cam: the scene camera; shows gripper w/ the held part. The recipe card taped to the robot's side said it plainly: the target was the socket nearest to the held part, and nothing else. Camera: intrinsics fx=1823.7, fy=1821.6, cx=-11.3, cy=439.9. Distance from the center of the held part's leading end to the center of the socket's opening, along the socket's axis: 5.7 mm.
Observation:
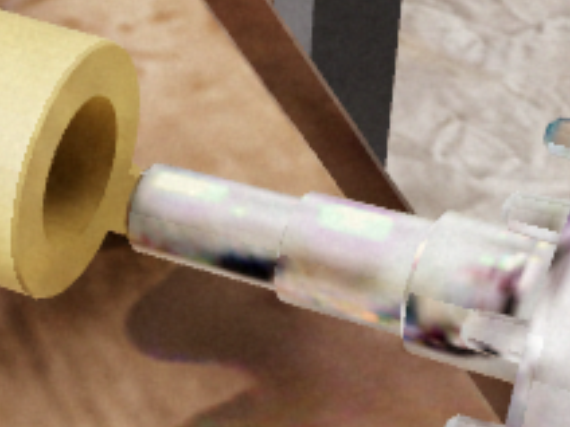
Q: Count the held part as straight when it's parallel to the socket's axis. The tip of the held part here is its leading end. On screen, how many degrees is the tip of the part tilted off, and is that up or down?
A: 2°, down

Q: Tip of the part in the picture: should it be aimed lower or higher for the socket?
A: higher

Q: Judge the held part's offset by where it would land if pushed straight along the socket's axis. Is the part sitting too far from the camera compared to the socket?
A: Yes

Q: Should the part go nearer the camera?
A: Yes

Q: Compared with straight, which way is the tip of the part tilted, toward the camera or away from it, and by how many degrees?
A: Away from the camera, 3°

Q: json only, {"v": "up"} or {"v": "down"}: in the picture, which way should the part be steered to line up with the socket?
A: {"v": "up"}

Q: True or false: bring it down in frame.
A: False
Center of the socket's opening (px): (80, 173)
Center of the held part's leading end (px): (142, 205)
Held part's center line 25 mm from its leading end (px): (328, 254)
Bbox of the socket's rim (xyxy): [42, 95, 117, 249]
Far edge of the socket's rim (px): (108, 181)
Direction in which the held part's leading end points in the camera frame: [-0.86, -0.29, 0.43]
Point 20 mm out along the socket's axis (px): (230, 219)
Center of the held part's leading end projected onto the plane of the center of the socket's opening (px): (102, 192)
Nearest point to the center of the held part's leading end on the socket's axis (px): (122, 185)
